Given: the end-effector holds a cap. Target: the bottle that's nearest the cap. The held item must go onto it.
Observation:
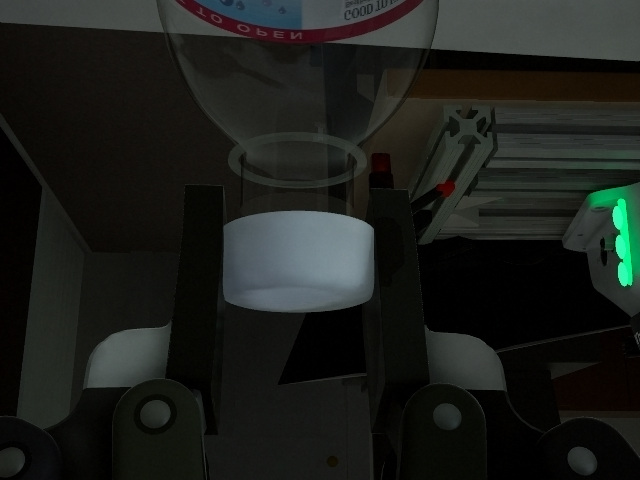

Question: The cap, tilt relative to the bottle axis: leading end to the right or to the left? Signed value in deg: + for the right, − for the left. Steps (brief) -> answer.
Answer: Leading end at [297, 234]
10 mm back along its center line: [297, 289]
If it were straight, that would be at [296, 289]
The difference has a component of 0.7 px to the right
At about 5.73 px/mm, that's 0.7 / 5.73 = 0.1 mm
Its back end leans asin(0.1 / 10) = 1° that way, so its leading end points to the left
Answer: -1

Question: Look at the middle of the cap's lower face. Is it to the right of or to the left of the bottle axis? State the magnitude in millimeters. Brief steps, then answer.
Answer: Leading end at [297, 234], bottle at [297, 211]
Gap along the axis ≈ 8.5 mm
Pushed straight on, it lands at [297, 190]
Its miss has a component of 0.5 px to the right
Scale that way ≈ 5.29 px/mm
Offset = 0.5 / 5.29 = 0.1 mm
Answer: 0.1 mm right

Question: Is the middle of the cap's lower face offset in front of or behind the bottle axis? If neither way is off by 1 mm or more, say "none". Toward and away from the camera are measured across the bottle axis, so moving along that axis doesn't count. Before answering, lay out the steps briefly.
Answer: Leading end at [297, 234], bottle at [297, 211]
Gap along the axis ≈ 8.5 mm
Pushed straight on, it lands at [297, 190]
Its miss has a component of 21.8 px toward the viewer
Scale that way ≈ 1.78 px/mm
Offset = 21.8 / 1.78 = 12.2 mm
Answer: In front

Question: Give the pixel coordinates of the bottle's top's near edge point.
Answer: [297, 191]

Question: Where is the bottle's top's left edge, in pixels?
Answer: [239, 211]

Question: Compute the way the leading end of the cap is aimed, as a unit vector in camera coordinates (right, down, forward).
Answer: [-0.01, -0.96, 0.28]

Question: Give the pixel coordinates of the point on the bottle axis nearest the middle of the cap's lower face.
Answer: [296, 253]
